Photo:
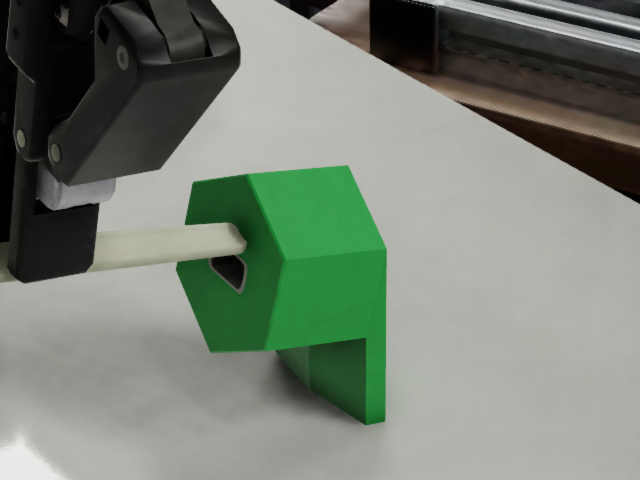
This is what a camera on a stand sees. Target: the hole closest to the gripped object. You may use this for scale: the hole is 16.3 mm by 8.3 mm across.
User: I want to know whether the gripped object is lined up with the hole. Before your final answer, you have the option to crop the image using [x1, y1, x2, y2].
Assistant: [50, 150, 250, 350]
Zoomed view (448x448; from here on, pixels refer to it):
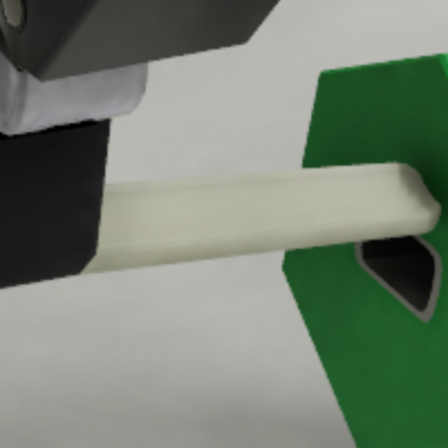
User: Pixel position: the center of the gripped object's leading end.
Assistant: (426, 196)
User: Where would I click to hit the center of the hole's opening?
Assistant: (397, 258)
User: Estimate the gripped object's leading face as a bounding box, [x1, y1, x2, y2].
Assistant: [407, 163, 446, 229]
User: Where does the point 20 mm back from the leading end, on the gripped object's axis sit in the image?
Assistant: (286, 209)
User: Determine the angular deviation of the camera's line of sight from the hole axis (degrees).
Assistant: 57.2
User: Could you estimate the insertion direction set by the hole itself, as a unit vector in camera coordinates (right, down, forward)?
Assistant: [0.81, -0.09, 0.57]
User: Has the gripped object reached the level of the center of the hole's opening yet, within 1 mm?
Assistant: Yes
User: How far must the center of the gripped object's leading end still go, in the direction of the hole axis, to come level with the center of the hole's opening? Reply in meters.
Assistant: 0.0006 m
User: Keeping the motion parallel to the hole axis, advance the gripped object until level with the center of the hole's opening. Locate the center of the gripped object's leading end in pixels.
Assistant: (431, 196)
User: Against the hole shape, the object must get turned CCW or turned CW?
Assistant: CCW
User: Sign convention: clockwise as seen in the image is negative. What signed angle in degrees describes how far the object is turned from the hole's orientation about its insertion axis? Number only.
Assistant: -16.1
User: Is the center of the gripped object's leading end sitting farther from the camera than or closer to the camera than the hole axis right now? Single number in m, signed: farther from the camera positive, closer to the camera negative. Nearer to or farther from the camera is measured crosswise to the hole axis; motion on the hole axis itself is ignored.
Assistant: -0.0090
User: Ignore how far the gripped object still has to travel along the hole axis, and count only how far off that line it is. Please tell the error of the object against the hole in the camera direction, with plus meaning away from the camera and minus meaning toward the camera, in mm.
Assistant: -9.0 mm
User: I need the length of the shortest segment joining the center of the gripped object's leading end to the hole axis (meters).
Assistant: 0.0115
